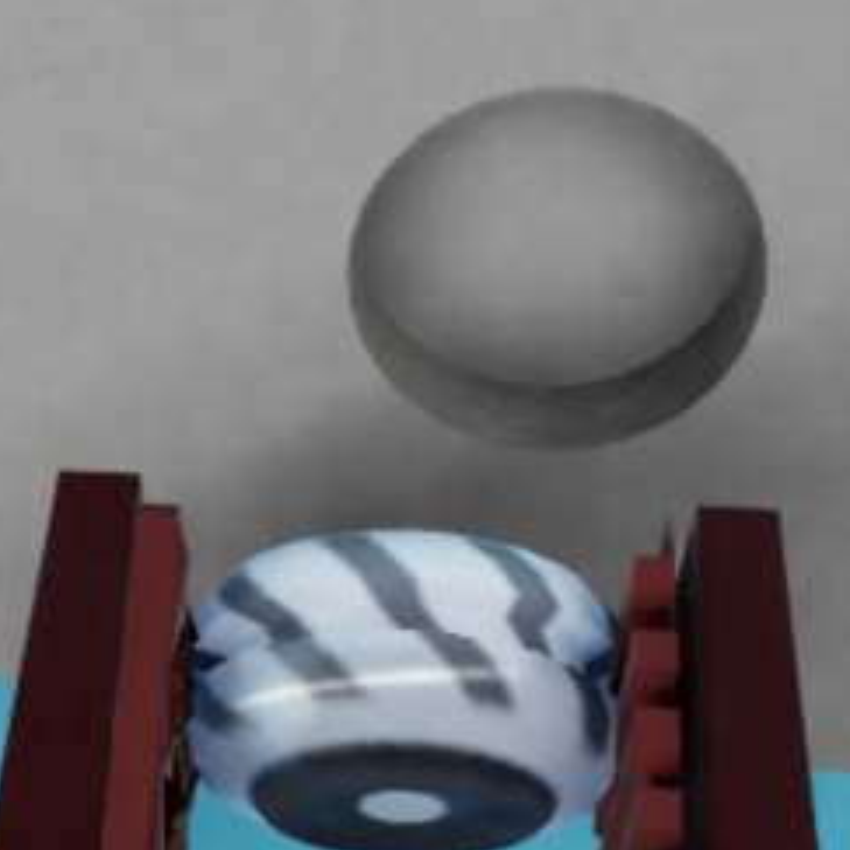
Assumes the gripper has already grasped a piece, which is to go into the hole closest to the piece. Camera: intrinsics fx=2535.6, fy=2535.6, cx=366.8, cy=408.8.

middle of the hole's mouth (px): (556, 277)
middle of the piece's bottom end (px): (410, 593)
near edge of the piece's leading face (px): (398, 503)
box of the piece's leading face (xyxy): [220, 504, 599, 671]
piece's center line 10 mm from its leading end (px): (403, 771)
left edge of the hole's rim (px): (347, 282)
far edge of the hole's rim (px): (557, 451)
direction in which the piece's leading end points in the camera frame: [0.04, -0.86, 0.50]
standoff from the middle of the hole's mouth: 19 mm
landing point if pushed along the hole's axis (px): (414, 398)

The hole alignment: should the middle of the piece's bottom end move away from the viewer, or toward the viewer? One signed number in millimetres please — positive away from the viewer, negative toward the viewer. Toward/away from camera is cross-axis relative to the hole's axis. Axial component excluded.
-8

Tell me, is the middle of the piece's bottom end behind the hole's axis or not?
yes

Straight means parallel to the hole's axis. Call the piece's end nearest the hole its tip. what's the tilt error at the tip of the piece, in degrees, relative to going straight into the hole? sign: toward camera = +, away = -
+26.6°
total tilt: 26.7°
